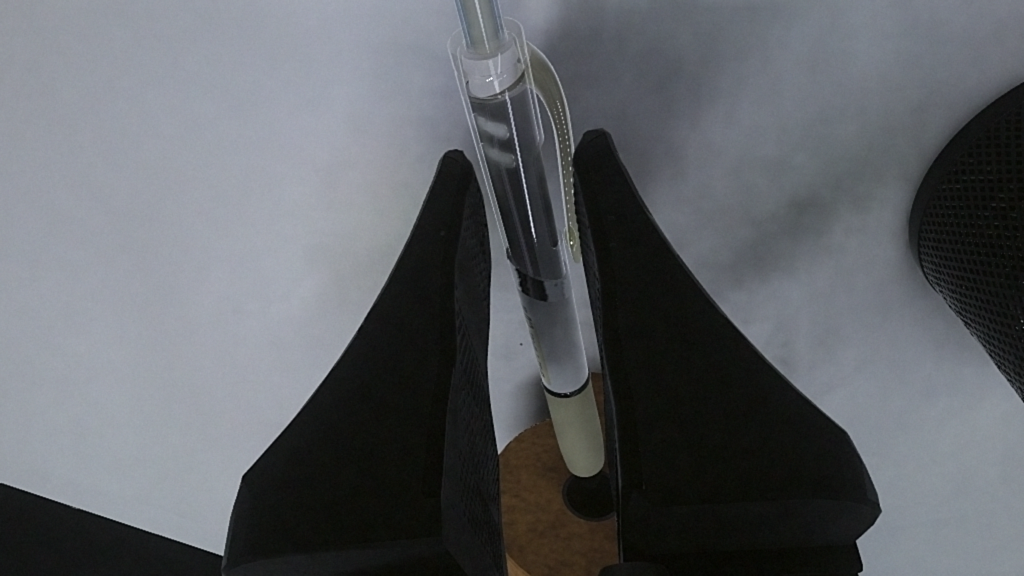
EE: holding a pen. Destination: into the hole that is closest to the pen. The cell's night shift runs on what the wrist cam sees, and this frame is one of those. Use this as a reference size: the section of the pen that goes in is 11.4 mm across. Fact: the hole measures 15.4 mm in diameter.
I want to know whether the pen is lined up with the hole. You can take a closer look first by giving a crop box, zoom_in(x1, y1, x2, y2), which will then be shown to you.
zoom_in(500, 396, 680, 576)
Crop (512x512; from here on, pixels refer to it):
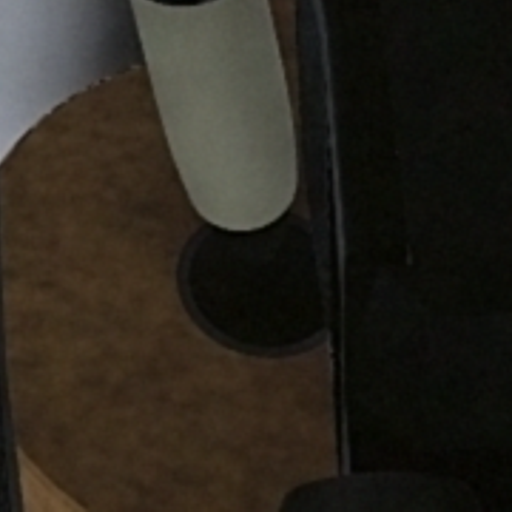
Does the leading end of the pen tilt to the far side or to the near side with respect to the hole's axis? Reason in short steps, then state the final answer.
Leading end at (258, 250)
30 mm back along its center line: (222, 98)
If it were straight, that would be at (276, 51)
The difference has a component of 46.2 px to the near side
At about 8.33 px/mm, that's 46.2 / 8.33 = 5.5 mm
Its back end leans asin(5.5 / 30) = 11° that way, so its leading end points to the far side
So: Far side
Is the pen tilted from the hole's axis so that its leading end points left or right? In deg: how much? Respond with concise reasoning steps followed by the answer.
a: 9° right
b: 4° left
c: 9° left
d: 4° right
Leading end at (258, 250)
30 mm back along its center line: (222, 98)
If it were straight, that would be at (276, 51)
The difference has a component of 49.1 px left
At about 10.99 px/mm, that's 49.1 / 10.99 = 4.5 mm
Its back end leans asin(4.5 / 30) = 9° that way, so its leading end points right
So: a
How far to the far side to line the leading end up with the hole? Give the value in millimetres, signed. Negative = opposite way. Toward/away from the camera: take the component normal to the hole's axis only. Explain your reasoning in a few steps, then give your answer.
Leading end at (258, 250), hole at (264, 280)
Gap along the axis ≈ 1.1 mm
Pushed straight in, it lands at (258, 257)
Its miss has a component of 21.9 px to the far side
Scale that way ≈ 8.26 px/mm
Offset = 21.9 / 8.26 = 2.7 mm
So: -2.7
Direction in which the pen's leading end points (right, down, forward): [0.19, 0.67, 0.71]
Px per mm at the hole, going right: 10.0
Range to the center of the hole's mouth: 20.3 cm
